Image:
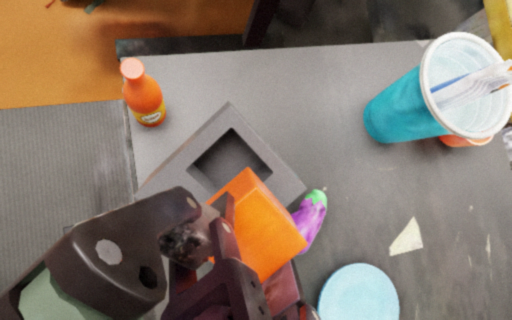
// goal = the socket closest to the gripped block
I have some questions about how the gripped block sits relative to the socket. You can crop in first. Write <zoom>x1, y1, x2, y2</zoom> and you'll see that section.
<zoom>90, 100, 310, 320</zoom>
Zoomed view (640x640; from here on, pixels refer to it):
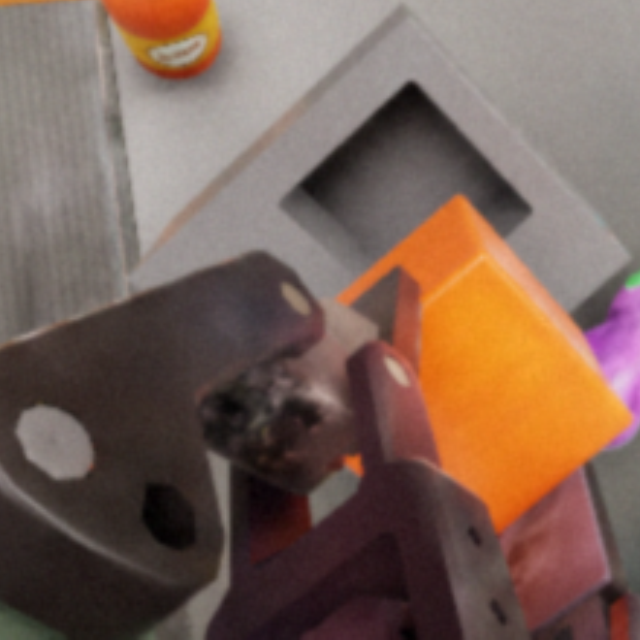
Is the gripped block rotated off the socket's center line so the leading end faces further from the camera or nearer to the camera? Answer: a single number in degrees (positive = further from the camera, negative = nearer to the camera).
3
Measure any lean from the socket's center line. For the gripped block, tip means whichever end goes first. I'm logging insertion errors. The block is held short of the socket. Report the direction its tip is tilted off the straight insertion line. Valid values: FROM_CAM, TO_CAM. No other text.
FROM_CAM
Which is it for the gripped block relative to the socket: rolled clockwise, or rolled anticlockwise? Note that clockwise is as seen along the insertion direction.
clockwise
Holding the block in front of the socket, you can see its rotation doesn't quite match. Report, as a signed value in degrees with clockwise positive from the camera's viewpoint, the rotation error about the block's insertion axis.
+2 degrees
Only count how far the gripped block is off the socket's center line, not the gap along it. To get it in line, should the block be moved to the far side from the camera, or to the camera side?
To the camera side, 22.3 mm.
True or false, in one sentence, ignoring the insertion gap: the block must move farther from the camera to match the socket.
False, it must not move farther from the camera.
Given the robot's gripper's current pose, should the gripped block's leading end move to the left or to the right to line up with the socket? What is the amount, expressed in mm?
6.0 mm left
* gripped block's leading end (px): (449,325)
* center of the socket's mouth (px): (408,207)
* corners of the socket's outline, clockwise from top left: (276,203), (411,78), (536,210), (406,326)
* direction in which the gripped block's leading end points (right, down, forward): [-0.12, -0.22, 0.97]
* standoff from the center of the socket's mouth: 25.6 mm
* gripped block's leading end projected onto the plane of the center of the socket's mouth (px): (442,283)
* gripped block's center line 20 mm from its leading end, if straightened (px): (456,366)
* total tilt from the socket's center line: 3°
